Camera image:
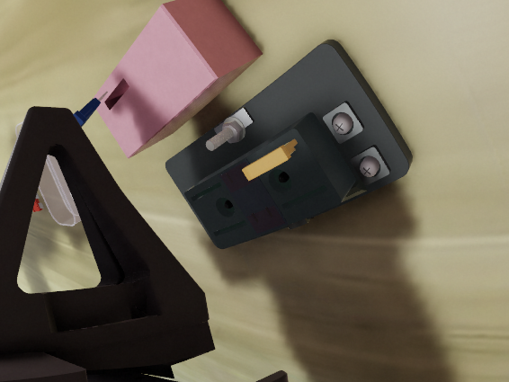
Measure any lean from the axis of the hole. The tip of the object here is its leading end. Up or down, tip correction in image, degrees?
Down 17°
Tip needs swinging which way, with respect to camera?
Toward the camera.
